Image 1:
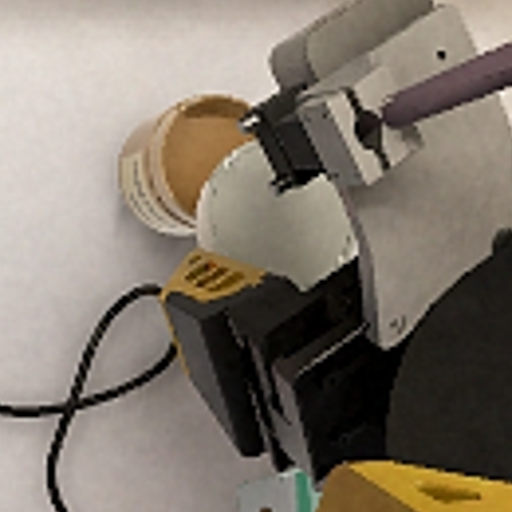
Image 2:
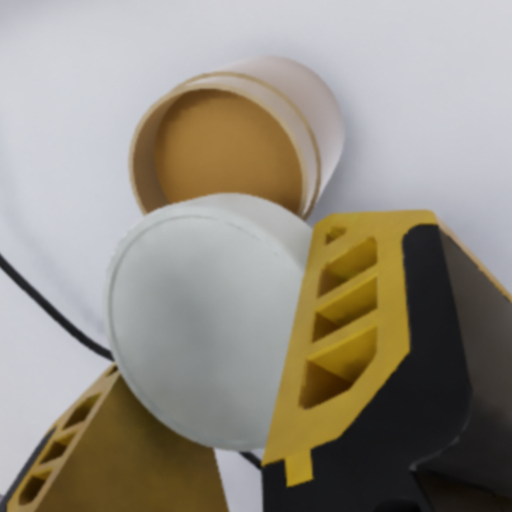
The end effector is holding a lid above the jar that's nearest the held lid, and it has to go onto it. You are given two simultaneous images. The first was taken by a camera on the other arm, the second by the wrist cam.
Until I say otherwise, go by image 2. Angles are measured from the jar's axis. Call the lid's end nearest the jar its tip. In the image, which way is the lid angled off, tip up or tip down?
Tip down
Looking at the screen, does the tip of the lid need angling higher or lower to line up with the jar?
Higher
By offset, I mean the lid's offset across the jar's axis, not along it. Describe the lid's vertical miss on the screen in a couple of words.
Too far down
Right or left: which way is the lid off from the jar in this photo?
It's off to the right.
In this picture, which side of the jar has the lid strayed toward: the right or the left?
It has strayed toward the right.
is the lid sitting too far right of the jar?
yes
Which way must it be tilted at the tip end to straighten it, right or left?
left
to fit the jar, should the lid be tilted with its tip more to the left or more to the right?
left
